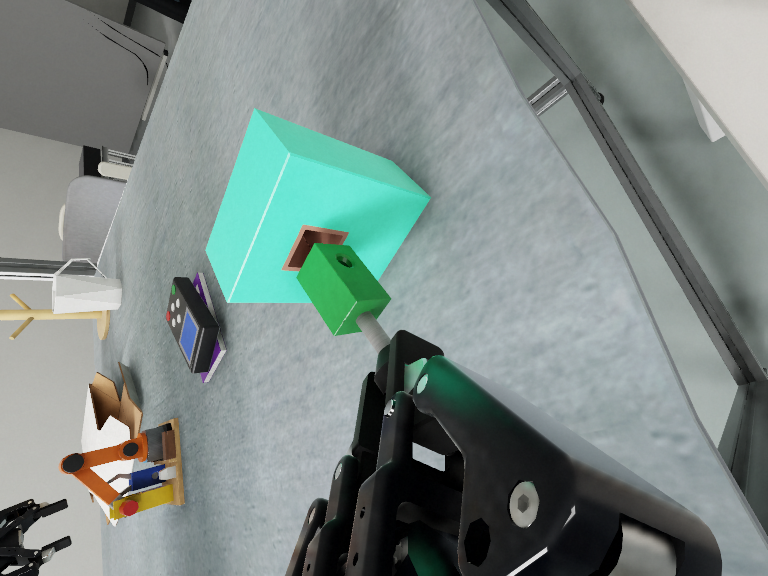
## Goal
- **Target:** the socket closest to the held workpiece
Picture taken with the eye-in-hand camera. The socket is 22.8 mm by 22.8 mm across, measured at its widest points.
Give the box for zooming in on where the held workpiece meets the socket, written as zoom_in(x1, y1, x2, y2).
zoom_in(220, 200, 440, 420)
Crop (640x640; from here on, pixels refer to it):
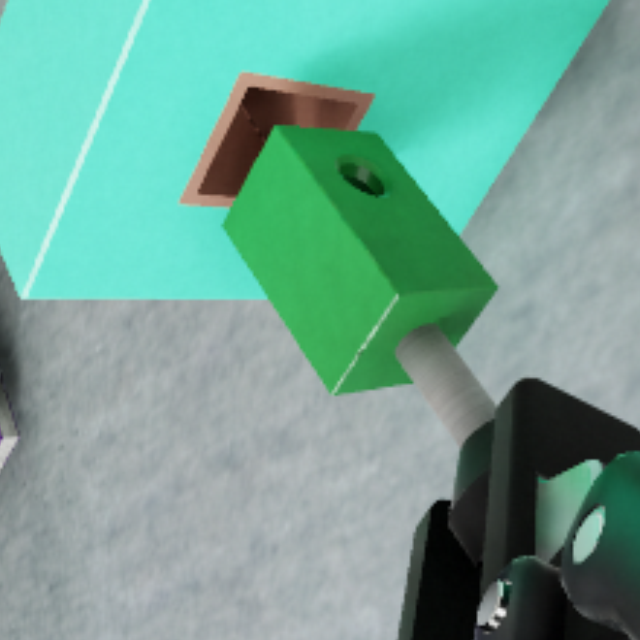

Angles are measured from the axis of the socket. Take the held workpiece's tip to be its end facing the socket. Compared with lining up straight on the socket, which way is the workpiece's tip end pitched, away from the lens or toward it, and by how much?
Toward the lens, 4.6°

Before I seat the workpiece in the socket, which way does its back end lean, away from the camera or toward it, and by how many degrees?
Away from the camera, by 4.6 degrees.

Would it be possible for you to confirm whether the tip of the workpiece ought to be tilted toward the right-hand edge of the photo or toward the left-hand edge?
It ought to be tilted toward the right-hand edge.

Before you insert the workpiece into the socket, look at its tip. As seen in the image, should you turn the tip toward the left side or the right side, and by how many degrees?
The right side, 1.5 degrees

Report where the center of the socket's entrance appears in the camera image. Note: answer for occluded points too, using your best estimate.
(278, 148)

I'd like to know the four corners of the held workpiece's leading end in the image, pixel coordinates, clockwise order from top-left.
(274, 123), (377, 131), (322, 225), (219, 226)

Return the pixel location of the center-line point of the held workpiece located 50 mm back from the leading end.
(459, 400)

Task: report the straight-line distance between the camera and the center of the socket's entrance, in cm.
19.6 cm

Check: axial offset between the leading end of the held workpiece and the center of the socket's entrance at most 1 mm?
no

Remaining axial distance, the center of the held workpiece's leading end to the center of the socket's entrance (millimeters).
8.5 mm

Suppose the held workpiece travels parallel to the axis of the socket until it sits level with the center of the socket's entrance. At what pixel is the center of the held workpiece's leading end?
(279, 147)

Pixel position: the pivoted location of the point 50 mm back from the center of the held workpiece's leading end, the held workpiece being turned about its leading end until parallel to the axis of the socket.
(445, 395)
